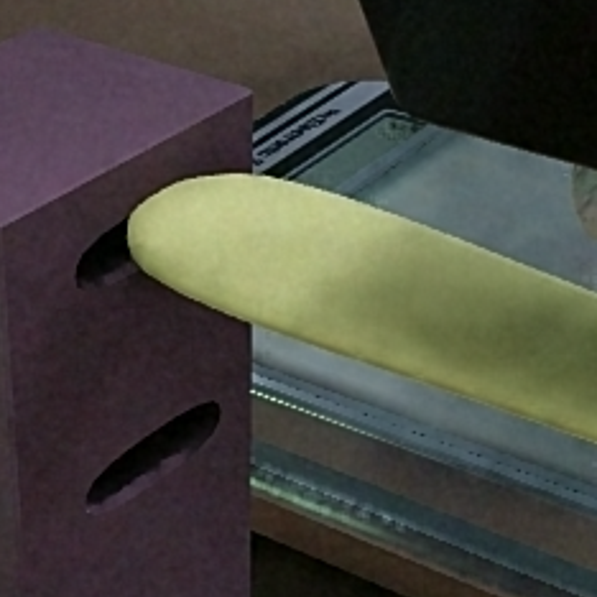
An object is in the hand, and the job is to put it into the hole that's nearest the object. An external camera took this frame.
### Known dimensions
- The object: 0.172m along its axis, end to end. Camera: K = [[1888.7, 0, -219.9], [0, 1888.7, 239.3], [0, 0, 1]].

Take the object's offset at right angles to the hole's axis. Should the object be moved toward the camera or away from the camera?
away from the camera
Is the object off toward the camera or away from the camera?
toward the camera
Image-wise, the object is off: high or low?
High
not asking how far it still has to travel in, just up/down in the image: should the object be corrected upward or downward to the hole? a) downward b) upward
a
